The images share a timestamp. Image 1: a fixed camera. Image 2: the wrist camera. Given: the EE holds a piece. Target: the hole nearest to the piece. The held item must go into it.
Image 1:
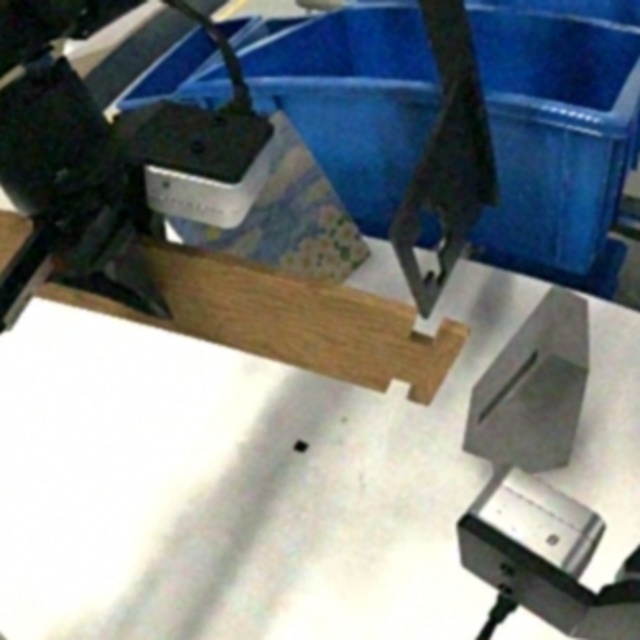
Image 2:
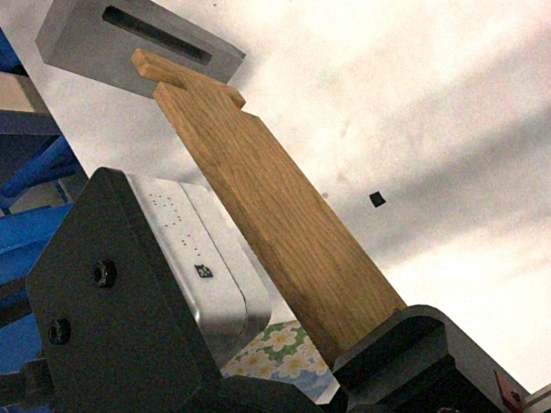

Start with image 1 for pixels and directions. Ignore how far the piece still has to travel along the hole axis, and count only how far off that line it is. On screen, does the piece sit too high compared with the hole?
No
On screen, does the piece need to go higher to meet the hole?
Yes
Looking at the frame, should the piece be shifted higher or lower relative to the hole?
Higher
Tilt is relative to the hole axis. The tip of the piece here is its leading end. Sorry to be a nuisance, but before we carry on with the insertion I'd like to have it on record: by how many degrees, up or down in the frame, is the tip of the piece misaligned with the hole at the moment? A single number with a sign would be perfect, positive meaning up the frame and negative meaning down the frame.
+2°
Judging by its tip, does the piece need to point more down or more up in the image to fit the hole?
down
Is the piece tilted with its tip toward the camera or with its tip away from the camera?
It's tilted 3° with its tip toward the camera.
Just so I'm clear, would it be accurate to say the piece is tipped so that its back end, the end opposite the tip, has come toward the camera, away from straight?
No
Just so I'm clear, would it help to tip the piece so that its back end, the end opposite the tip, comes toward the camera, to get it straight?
Yes
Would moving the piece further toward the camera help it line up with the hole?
Yes
